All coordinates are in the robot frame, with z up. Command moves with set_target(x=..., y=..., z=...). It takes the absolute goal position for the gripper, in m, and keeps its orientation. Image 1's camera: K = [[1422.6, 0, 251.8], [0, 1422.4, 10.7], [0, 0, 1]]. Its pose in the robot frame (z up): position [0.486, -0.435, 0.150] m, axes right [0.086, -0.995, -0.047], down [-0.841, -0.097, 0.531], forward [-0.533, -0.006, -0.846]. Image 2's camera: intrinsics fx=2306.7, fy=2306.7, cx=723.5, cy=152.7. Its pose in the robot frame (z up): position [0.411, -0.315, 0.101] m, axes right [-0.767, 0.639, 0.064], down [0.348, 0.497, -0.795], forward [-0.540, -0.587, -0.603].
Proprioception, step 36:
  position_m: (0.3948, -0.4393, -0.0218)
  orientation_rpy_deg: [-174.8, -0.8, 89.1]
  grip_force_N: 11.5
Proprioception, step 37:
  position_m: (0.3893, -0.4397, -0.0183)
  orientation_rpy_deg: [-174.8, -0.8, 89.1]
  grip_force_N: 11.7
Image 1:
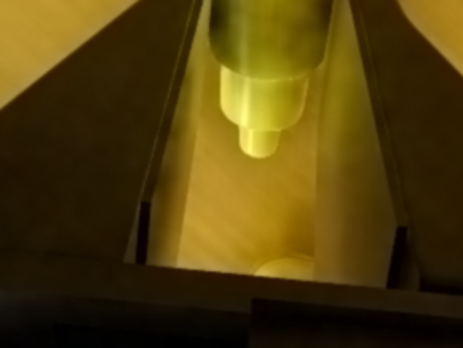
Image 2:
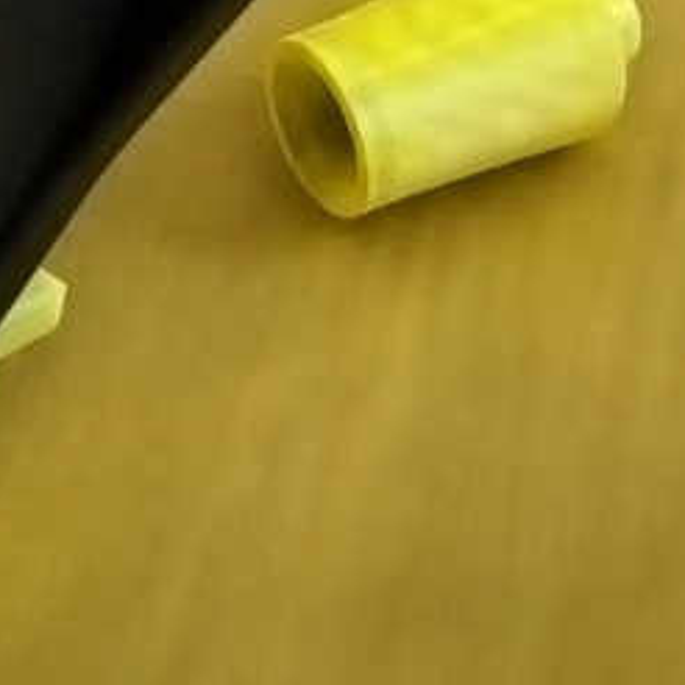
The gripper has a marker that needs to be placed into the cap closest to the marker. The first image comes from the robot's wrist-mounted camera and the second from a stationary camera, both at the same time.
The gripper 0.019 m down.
set_target(x=0.3893, y=-0.4397, z=-0.0373)
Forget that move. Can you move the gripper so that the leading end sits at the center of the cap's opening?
set_target(x=0.3636, y=-0.4476, z=-0.0201)
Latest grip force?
11.7 N
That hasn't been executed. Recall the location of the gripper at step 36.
(0.3948, -0.4393, -0.0218)
